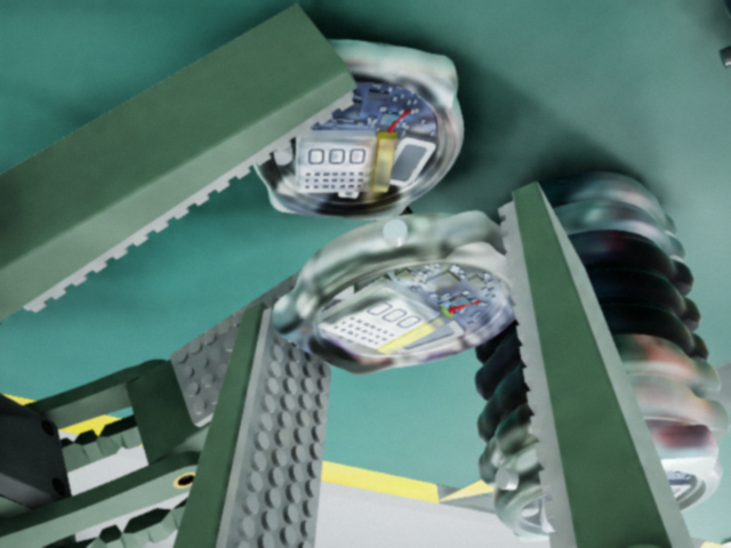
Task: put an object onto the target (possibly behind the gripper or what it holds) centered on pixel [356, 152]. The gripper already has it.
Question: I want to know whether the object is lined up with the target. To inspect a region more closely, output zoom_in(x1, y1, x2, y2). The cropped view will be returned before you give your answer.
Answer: zoom_in(150, 0, 590, 440)
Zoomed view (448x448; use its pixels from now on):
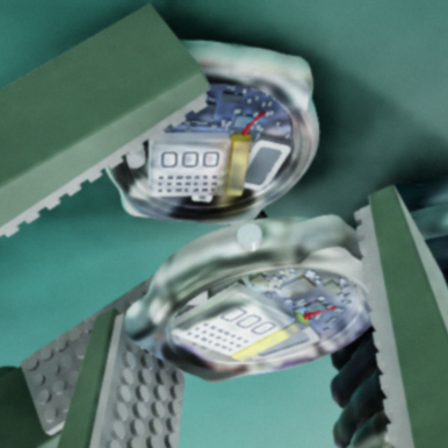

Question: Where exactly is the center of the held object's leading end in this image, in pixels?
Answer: [260, 282]

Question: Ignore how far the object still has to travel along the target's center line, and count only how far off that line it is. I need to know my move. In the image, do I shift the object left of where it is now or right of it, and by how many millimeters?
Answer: Left of it, 6 mm

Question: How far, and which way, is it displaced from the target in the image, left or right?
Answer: 6 mm right

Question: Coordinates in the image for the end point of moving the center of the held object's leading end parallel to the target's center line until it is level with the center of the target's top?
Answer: [243, 172]

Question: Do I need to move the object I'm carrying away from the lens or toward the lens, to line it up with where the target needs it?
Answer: I need to move it toward the lens.

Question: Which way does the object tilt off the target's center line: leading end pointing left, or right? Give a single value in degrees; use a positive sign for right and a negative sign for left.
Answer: -2

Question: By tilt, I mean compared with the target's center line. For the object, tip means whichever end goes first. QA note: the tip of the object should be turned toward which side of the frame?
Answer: Right

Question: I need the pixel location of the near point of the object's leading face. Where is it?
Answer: [253, 216]

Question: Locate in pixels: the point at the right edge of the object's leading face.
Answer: [370, 263]

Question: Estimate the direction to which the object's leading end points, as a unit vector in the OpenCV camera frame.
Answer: [-0.14, -0.84, 0.53]

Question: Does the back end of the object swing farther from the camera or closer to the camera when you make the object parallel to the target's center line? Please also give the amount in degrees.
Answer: Closer, 3 degrees

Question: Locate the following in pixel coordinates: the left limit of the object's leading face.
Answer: [149, 301]
